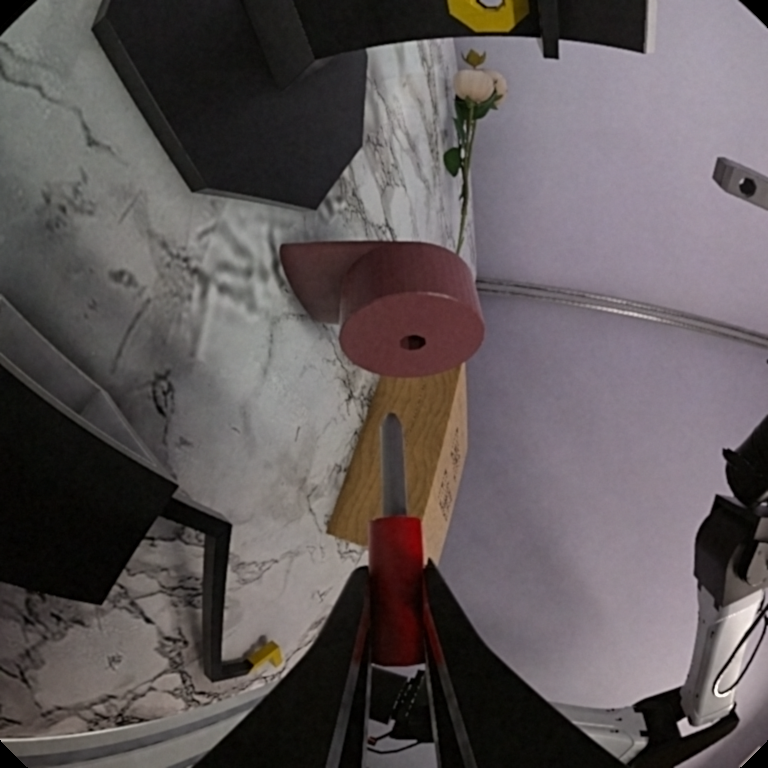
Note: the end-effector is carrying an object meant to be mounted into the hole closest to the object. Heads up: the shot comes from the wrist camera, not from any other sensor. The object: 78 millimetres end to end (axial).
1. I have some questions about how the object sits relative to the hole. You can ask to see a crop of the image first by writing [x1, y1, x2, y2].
[270, 310, 470, 510]
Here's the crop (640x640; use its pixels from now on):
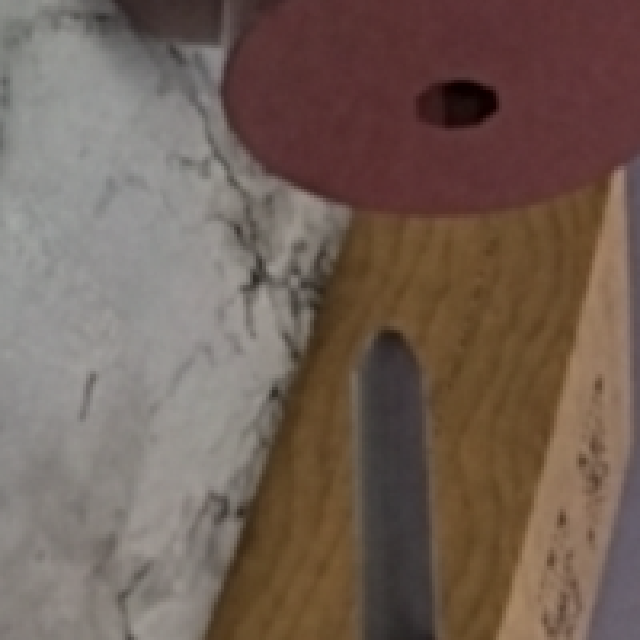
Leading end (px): (387, 333)
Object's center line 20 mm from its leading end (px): (394, 513)
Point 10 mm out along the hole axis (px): (461, 180)
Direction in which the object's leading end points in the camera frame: [-0.03, -0.83, 0.56]
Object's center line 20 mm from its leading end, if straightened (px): (393, 519)
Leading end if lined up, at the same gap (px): (472, 321)
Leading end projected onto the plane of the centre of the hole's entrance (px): (380, 119)
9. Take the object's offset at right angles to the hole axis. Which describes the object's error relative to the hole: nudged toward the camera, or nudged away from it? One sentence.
It's nudged away from the camera.
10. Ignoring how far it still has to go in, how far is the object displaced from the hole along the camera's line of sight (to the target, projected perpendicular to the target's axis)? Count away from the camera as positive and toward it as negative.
+2.0 mm
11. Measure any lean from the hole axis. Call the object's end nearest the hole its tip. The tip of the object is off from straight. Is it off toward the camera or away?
away
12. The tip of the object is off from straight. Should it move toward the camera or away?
toward
